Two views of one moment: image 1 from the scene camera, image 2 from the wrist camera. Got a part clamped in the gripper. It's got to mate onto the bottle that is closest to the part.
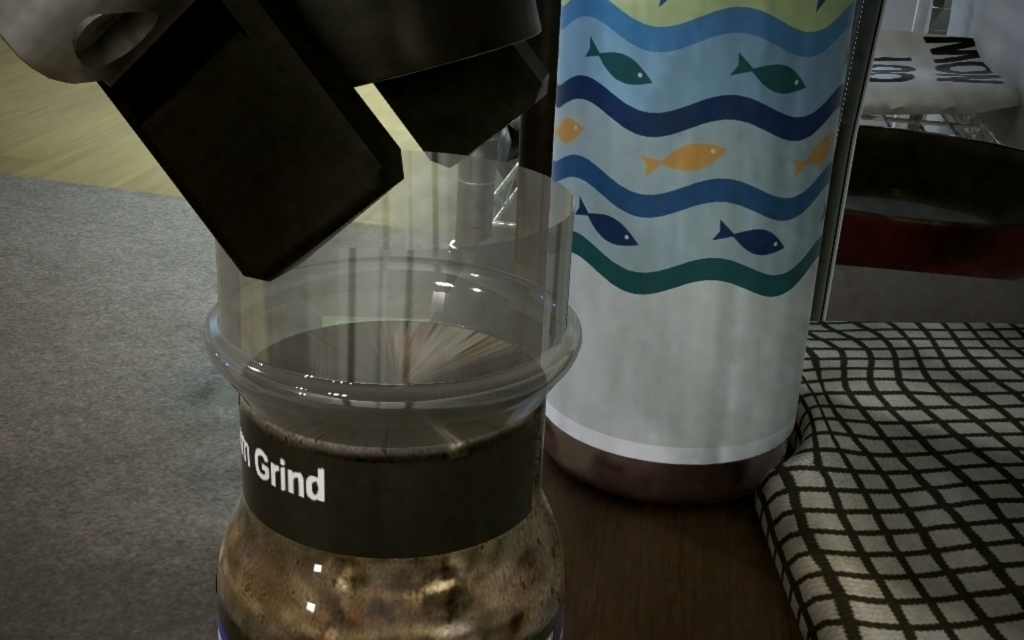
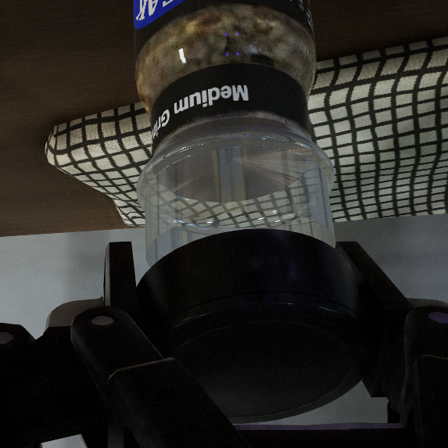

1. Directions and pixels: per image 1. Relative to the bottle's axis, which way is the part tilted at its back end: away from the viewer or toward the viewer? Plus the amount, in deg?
7.2 degrees away

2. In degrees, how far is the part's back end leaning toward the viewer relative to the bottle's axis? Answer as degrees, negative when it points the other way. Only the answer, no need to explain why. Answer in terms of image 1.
-7.2

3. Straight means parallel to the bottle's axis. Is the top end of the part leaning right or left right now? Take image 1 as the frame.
Left

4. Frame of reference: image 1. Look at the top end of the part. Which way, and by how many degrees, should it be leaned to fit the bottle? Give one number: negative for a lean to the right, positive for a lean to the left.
-14.6°

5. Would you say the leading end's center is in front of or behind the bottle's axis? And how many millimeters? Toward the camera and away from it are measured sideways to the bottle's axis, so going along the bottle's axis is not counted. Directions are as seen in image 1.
1.4 mm behind

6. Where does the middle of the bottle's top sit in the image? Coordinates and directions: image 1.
(395, 313)

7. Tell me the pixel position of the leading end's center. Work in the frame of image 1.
(345, 77)

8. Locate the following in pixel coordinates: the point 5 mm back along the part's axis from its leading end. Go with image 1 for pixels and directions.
(335, 38)

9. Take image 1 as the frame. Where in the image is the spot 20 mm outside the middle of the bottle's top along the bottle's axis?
(397, 173)

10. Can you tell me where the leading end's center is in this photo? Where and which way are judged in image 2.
(242, 301)

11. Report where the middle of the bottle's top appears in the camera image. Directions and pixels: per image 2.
(234, 195)

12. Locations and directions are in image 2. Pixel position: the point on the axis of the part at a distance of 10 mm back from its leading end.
(247, 337)

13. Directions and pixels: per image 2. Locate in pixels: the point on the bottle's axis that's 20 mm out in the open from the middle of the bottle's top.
(239, 264)

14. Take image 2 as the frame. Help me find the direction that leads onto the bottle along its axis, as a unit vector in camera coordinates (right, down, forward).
[-0.01, -0.92, 0.39]

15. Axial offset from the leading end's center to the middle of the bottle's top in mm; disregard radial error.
32.3 mm

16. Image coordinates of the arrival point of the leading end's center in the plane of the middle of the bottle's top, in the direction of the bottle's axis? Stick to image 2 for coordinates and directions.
(232, 182)

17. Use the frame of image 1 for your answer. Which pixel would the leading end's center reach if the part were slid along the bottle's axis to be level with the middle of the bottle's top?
(347, 309)

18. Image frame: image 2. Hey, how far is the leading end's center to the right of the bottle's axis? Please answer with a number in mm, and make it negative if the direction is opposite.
-0.1
